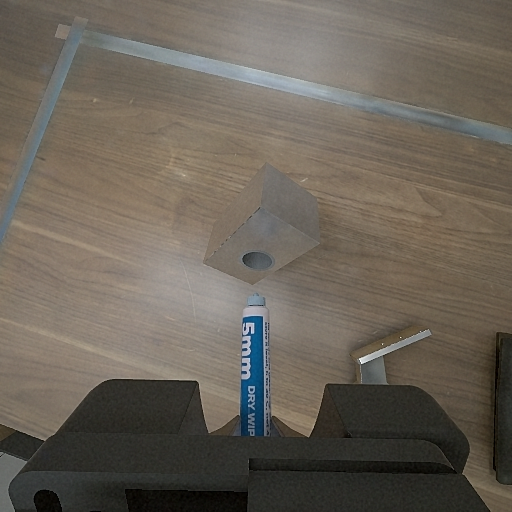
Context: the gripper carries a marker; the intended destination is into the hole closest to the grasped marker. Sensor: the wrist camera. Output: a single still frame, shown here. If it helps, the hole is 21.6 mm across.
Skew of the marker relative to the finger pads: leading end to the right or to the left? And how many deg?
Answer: 1° left
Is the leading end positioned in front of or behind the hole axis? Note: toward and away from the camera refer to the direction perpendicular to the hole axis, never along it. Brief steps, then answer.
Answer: Leading end at (256, 292), hole at (257, 260)
Gap along the axis ≈ 22.0 mm
Pushed straight in, it lands at (259, 266)
Its miss has a component of 5.0 px away from the viewer
Scale that way ≈ 0.76 px/mm
Offset = 5.0 / 0.76 = 6.6 mm
So: Behind
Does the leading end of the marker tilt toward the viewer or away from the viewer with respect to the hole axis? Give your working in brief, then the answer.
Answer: If it were straight, the marker would be seen about 63° from end-on
It's seen about 73° from end-on
Its back end leans 73 - 63 = 10° away from the viewer, so its leading end points toward the viewer
So: Toward
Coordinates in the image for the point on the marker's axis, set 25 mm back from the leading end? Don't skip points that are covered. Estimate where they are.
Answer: (256, 330)
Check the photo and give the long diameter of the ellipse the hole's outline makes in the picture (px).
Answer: 30
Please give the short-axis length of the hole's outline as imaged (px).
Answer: 17
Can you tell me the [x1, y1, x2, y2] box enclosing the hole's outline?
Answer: [242, 251, 271, 269]
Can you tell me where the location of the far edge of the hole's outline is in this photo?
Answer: (256, 268)
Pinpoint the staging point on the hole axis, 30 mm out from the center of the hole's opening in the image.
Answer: (252, 298)
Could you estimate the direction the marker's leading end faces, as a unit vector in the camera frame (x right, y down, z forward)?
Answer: [0.00, -0.90, 0.43]
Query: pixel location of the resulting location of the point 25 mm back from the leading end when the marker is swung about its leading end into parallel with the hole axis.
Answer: (252, 328)
